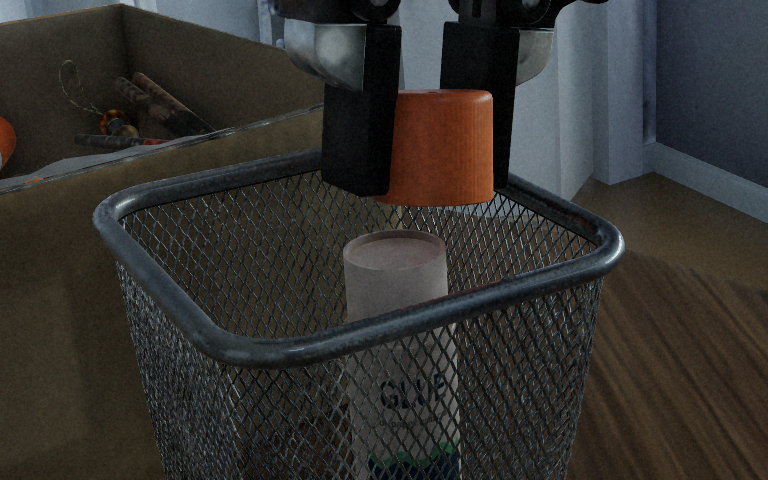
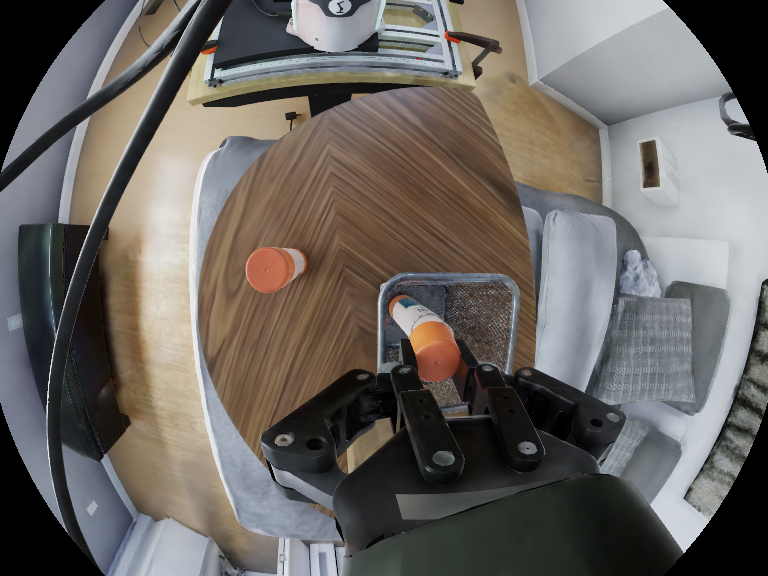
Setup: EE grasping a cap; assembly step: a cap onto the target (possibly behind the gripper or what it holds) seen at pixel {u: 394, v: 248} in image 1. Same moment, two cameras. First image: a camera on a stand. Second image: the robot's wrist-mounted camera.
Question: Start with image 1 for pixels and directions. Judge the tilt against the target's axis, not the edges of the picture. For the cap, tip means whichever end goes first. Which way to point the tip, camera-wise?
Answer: Away from the camera.
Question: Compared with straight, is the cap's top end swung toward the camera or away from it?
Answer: The top end is swung away from the camera.
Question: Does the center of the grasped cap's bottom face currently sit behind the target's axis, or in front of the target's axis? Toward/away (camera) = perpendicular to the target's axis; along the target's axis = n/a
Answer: Behind
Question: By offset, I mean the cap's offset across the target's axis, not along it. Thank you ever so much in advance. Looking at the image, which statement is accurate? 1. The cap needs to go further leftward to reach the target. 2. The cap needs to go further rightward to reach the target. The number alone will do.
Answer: 1
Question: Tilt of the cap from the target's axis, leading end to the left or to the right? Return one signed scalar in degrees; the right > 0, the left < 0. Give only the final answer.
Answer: -3
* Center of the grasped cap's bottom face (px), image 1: (432, 198)
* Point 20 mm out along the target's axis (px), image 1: (389, 167)
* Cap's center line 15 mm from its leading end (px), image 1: (432, 133)
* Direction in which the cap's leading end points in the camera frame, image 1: [0.01, 0.99, 0.17]
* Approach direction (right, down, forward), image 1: [0.06, 0.92, 0.40]
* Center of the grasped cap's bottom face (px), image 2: (430, 341)
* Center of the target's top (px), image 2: (437, 339)
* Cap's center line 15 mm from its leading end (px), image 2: (434, 354)
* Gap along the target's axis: 0.011 m
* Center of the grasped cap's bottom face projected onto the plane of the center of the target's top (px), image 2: (424, 336)
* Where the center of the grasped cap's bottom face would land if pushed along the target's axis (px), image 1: (434, 242)
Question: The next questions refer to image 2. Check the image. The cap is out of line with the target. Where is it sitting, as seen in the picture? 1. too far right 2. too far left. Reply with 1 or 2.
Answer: 2
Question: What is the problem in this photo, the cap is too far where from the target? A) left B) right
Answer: A
